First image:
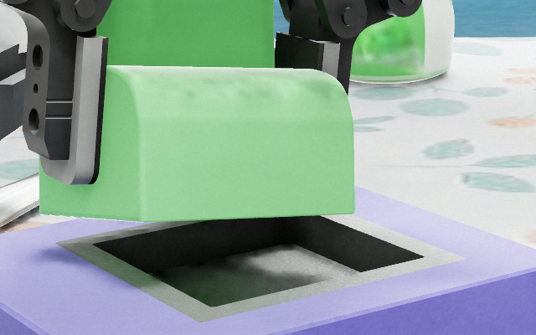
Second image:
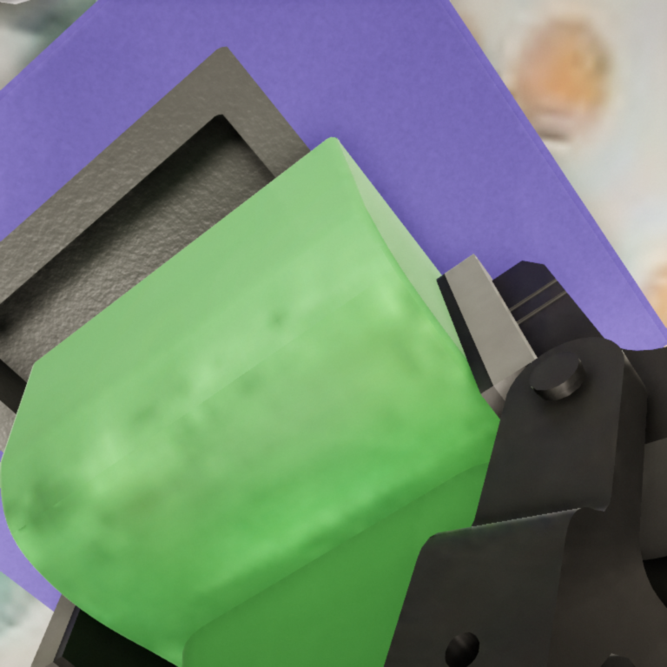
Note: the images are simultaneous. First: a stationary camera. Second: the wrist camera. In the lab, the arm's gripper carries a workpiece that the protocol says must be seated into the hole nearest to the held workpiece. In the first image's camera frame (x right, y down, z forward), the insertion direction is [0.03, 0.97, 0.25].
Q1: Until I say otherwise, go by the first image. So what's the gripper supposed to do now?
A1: Tilt the workpiece's tail end 14 degrees closer to the camera, pivoting on its leading end. Move the workpiece 16 mm right. Then guide it straight in.

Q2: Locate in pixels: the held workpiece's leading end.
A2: (193, 214)

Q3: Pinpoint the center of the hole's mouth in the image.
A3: (254, 250)

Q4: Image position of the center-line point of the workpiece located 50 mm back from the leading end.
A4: (191, 23)

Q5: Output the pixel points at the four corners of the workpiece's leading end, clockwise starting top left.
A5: (38, 214), (236, 207), (356, 214), (141, 222)

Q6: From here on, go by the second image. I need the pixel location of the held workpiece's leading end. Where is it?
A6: (295, 376)

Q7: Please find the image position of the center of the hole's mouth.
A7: (206, 365)

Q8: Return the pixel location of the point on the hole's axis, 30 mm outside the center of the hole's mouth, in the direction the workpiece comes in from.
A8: (199, 443)

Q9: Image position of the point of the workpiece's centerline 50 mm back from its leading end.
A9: (332, 630)

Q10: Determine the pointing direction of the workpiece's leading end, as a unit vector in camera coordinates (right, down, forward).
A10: [-0.13, -0.56, 0.82]

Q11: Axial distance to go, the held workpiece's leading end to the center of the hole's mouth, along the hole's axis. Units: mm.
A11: 10 mm

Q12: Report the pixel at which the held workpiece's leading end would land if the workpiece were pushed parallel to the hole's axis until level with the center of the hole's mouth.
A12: (290, 354)

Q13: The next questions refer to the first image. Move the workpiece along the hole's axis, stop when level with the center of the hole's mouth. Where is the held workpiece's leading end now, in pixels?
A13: (195, 251)
